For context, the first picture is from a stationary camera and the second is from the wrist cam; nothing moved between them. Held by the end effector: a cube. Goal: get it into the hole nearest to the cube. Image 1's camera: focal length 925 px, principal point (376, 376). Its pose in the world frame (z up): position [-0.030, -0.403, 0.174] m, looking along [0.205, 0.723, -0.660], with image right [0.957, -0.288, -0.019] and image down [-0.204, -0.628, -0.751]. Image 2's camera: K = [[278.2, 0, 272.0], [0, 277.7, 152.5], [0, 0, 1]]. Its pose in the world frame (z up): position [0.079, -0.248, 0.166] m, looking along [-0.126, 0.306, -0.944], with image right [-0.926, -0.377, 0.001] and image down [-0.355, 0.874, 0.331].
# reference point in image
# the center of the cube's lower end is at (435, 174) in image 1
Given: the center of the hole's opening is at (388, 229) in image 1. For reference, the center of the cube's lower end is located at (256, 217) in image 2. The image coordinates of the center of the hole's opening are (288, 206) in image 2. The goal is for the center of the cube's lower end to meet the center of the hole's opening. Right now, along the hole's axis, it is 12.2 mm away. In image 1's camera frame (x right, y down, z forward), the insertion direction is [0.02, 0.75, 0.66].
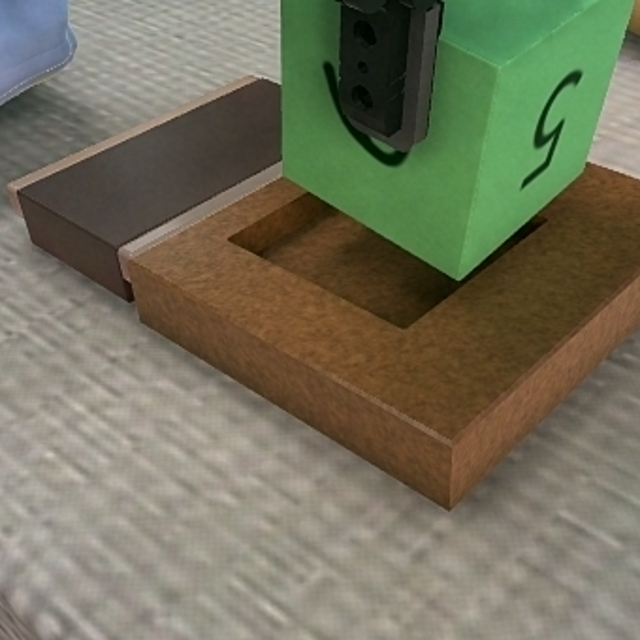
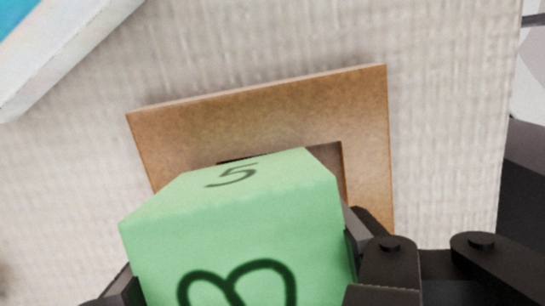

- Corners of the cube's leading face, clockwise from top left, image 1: (280, 176), (416, 86), (583, 173), (458, 284)
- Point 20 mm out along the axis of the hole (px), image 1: (388, 169)
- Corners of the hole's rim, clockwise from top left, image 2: (215, 162), (341, 140), (352, 245), (242, 262)
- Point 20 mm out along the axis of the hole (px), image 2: (290, 226)
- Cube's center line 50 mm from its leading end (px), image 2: (253, 269)
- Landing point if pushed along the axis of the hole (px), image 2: (257, 205)
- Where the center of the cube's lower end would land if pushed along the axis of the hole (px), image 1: (434, 209)
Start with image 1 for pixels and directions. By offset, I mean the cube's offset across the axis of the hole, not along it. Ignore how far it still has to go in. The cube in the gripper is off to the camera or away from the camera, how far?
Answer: Away from the camera, 11 mm.
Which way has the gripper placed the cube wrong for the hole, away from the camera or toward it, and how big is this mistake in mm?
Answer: Away from the camera, 11 mm.
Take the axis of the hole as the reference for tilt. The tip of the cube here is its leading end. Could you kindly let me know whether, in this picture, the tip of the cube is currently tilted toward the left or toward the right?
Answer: The tip is tilted toward the left.
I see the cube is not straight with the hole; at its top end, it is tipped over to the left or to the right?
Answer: It is tipped to the right.
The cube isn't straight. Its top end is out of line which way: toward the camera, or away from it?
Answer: toward
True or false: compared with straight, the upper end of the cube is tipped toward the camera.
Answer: True
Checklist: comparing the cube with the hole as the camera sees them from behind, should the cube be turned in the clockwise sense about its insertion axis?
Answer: Yes
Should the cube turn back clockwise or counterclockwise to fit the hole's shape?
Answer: clockwise
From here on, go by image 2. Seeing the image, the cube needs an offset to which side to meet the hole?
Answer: The right
